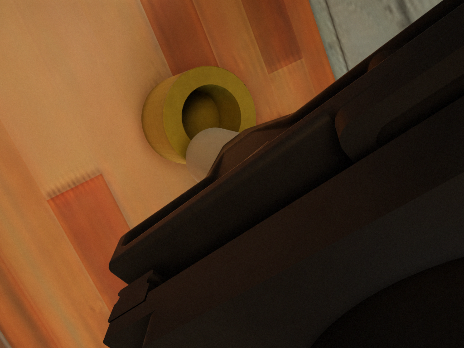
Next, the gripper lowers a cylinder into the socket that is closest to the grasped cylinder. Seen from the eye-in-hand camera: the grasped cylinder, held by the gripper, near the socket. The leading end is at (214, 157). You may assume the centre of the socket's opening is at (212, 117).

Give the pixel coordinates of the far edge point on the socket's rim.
(241, 118)
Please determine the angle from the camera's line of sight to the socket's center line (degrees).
24
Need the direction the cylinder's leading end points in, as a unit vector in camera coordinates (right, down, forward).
[-0.34, -0.18, 0.92]
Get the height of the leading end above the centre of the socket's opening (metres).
0.0043
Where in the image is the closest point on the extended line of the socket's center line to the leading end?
(216, 117)
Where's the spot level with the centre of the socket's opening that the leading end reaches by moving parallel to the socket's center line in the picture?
(210, 156)
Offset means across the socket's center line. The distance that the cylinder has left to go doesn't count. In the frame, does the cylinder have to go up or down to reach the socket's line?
It has to go up in the frame.
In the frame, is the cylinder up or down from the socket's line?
It's down from the line in the frame.
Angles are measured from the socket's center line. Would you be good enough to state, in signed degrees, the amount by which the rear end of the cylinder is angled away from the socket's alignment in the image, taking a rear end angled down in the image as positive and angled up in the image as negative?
+5°
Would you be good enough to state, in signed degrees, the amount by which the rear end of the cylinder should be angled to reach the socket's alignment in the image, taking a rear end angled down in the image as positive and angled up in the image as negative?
-5°
